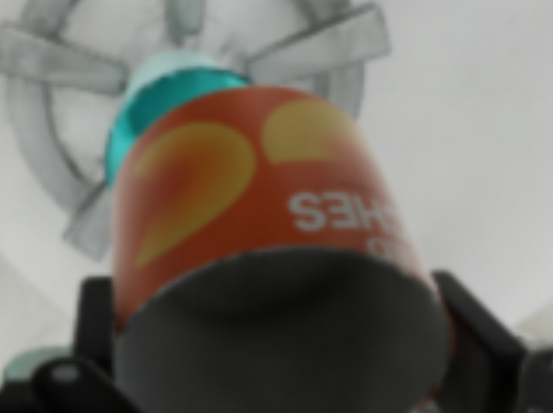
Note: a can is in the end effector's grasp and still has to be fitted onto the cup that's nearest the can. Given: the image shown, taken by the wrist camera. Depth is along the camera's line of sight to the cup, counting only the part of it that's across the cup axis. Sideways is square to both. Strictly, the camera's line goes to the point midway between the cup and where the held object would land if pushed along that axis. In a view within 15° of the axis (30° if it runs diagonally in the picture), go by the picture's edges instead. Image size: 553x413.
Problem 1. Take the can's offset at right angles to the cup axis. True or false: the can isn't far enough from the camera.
False

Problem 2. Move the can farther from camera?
No

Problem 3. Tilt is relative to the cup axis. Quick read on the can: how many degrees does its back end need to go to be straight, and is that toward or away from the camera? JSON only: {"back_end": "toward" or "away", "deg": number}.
{"back_end": "toward", "deg": 17}

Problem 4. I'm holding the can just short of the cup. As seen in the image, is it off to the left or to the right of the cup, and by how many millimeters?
To the right, 7.0 mm

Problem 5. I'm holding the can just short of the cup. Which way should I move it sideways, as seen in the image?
Left.

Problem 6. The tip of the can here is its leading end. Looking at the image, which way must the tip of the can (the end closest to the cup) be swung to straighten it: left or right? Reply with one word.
left

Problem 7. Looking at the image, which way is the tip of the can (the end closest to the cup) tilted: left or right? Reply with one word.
right
